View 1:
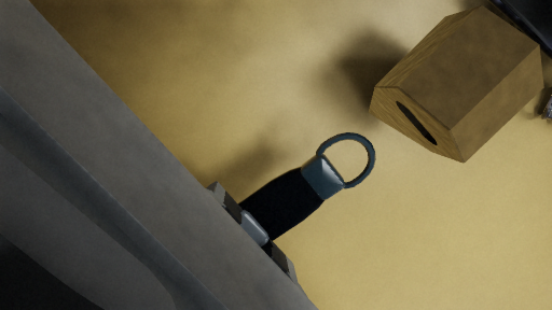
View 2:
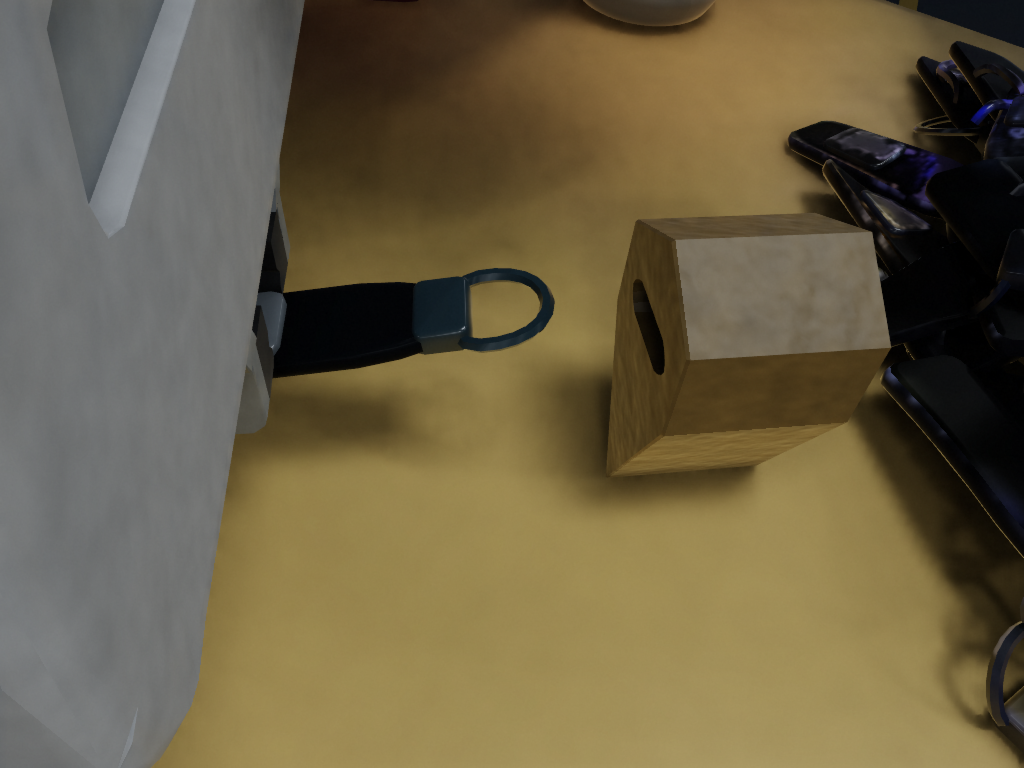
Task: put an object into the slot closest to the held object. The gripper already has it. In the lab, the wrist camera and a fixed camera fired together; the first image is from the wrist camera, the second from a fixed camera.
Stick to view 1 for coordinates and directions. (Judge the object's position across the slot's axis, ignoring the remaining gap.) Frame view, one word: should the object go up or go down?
down

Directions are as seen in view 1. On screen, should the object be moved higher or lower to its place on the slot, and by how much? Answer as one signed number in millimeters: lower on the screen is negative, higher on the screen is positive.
-6.2 mm

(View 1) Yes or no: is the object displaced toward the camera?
Yes

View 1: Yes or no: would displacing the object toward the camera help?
No

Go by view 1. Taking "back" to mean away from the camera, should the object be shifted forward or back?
back

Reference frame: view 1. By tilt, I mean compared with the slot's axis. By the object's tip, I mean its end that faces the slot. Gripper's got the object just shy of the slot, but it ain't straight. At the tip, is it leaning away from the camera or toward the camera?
Toward

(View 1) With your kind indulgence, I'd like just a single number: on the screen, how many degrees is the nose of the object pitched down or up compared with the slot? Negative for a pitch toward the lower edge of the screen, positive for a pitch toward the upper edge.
-10°

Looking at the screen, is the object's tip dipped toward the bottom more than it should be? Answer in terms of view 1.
Yes

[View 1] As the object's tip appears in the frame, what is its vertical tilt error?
Tip tilted down
